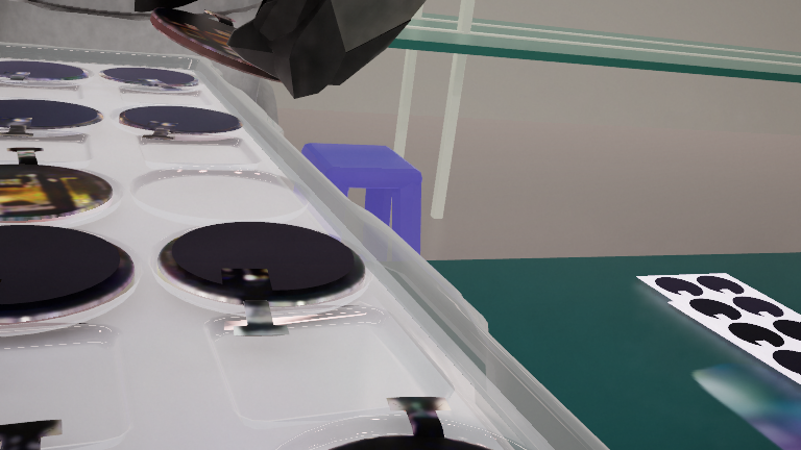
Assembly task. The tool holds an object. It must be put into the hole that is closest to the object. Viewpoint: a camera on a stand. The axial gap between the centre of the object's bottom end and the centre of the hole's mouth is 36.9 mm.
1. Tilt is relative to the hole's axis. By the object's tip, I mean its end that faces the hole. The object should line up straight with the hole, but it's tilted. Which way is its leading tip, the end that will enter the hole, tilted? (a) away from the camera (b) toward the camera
a
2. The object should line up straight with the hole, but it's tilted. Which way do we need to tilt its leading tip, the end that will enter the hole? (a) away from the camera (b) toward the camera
b
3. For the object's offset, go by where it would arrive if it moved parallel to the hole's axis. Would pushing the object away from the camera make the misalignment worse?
Yes
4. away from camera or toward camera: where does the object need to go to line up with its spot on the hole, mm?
toward camera, 13.8 mm
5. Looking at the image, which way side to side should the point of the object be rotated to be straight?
Right
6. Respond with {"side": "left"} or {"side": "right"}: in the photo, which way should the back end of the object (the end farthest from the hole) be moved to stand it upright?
{"side": "left"}
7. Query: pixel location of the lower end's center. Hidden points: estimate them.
(230, 50)
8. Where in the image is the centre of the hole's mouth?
(222, 189)
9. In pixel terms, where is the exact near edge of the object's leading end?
(228, 67)
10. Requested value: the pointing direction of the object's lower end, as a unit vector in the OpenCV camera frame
[-0.40, 0.87, 0.30]
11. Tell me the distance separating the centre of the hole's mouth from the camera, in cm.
22.4 cm
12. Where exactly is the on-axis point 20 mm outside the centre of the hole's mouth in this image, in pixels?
(225, 120)
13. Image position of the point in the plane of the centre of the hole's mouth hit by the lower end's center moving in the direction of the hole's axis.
(224, 176)
